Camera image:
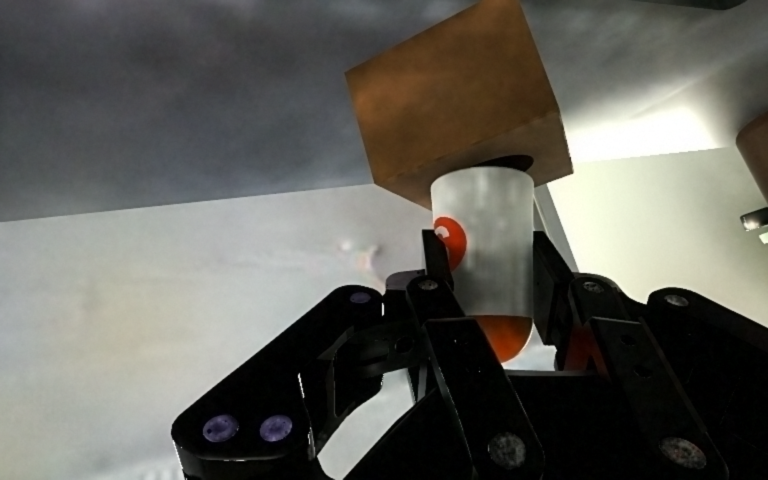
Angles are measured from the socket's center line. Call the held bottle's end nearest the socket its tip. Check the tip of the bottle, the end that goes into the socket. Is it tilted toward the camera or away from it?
Away from it
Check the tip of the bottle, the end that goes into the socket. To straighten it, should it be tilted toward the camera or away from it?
Toward the camera
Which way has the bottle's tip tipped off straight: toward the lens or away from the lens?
Away from the lens, by 6°.
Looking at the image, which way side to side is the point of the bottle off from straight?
Right
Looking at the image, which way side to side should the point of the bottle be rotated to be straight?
Left
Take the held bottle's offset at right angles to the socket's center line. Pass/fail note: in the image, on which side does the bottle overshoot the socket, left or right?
Left
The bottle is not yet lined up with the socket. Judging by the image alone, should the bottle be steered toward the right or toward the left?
Toward the right
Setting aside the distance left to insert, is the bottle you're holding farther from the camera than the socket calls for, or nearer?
Nearer
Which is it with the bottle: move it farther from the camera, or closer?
Move it farther from the camera, 9 mm.
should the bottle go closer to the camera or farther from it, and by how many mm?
farther from the camera, 9 mm
